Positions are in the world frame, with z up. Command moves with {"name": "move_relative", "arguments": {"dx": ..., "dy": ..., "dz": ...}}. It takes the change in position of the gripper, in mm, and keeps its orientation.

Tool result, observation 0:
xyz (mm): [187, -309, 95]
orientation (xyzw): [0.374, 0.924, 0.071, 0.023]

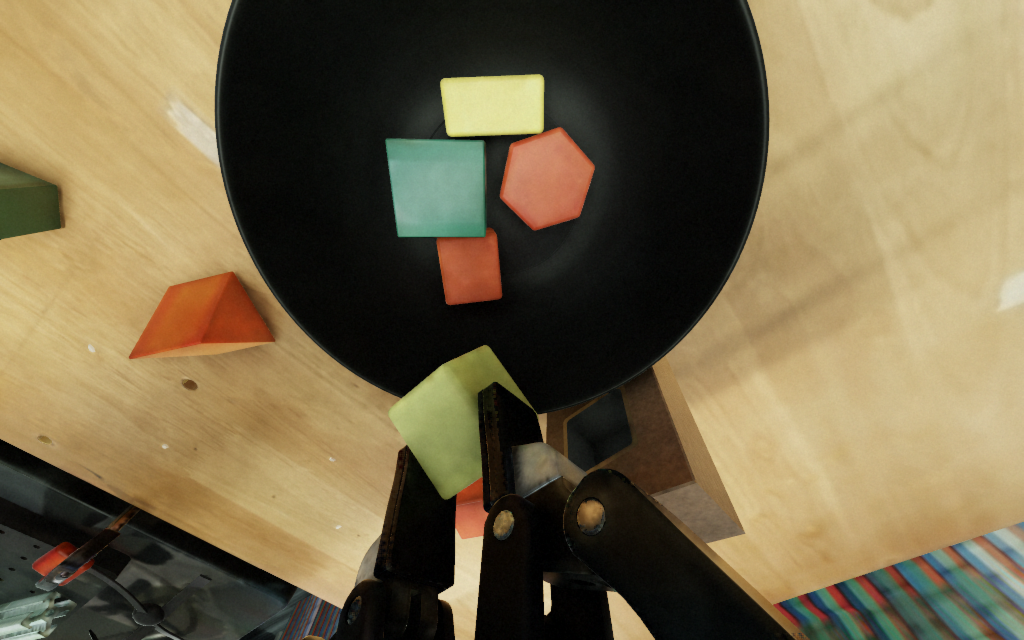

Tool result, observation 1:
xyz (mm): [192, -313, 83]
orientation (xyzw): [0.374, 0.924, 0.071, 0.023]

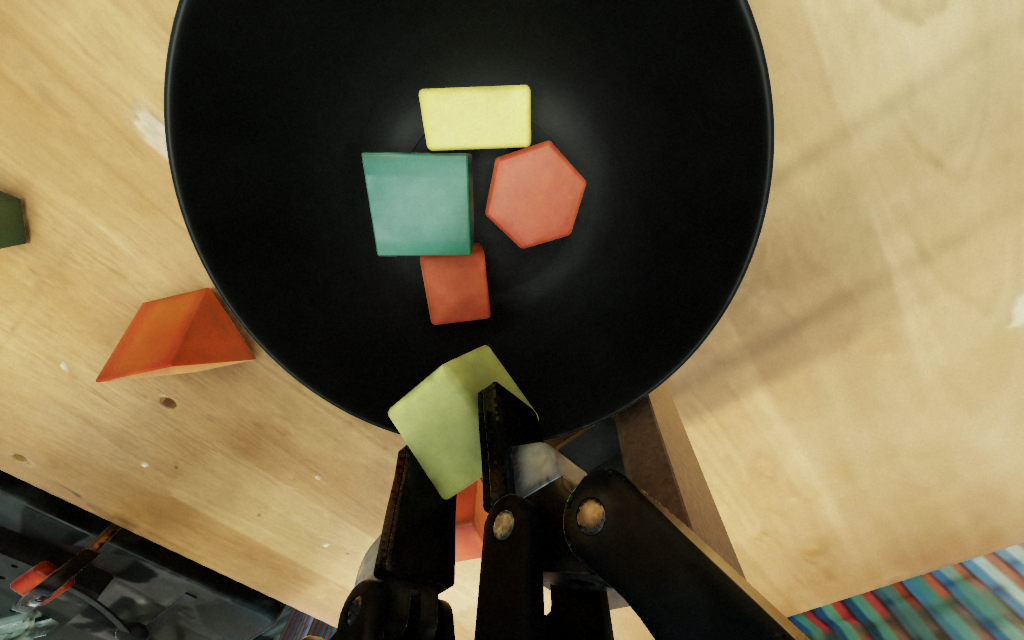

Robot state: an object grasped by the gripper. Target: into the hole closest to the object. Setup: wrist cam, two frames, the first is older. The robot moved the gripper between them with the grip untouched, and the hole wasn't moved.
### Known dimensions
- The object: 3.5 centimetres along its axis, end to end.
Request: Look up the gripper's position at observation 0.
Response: [187, -309, 95]

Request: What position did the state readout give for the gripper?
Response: [192, -313, 83]
